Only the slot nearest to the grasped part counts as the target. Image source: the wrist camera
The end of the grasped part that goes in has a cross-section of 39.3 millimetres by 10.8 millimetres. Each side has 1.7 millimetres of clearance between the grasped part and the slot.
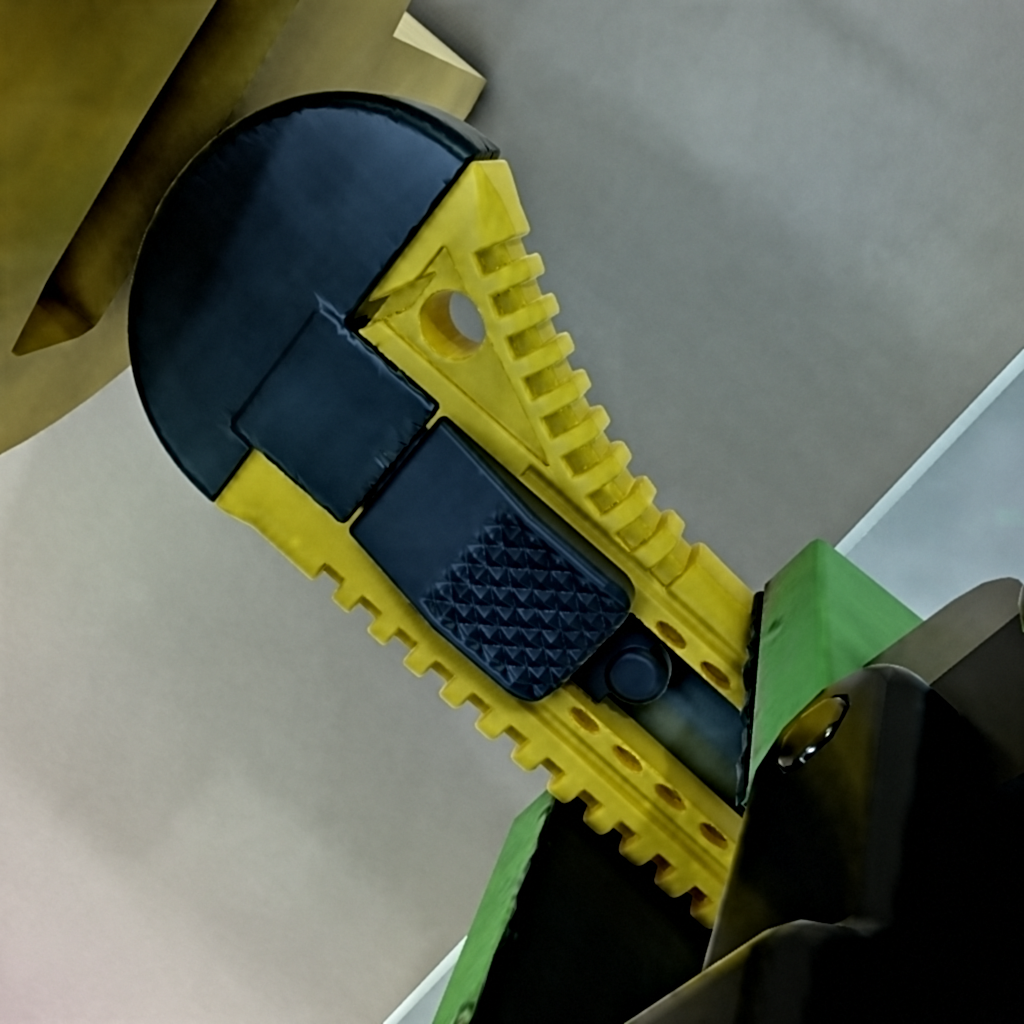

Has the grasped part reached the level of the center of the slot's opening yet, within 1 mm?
Yes

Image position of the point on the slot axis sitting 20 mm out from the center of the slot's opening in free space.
(367, 306)

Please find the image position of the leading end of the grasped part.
(188, 188)

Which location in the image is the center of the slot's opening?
(172, 143)

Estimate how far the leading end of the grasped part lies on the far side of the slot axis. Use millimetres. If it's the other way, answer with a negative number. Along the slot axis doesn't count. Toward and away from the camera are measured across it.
+8.7

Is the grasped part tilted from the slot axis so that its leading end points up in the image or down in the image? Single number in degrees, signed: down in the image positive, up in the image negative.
-1

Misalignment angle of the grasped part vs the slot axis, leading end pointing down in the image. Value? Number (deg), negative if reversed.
-1

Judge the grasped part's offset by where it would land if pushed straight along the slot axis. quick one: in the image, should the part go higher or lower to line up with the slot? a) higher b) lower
a

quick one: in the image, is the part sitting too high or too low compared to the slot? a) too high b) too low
b

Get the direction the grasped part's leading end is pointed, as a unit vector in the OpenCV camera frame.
[-0.75, -0.66, 0.00]

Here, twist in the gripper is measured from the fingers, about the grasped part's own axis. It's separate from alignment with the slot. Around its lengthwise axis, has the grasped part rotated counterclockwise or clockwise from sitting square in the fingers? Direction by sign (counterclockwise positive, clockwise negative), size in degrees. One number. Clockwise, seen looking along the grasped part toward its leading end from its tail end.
+1

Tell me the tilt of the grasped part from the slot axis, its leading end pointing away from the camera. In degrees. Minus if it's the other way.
+1

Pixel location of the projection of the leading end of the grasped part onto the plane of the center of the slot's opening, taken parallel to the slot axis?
(186, 186)

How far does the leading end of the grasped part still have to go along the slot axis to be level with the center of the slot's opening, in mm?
0.2 mm

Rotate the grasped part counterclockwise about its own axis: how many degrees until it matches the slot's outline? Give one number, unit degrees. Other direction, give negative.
+1

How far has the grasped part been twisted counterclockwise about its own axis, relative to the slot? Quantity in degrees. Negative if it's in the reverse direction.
-1
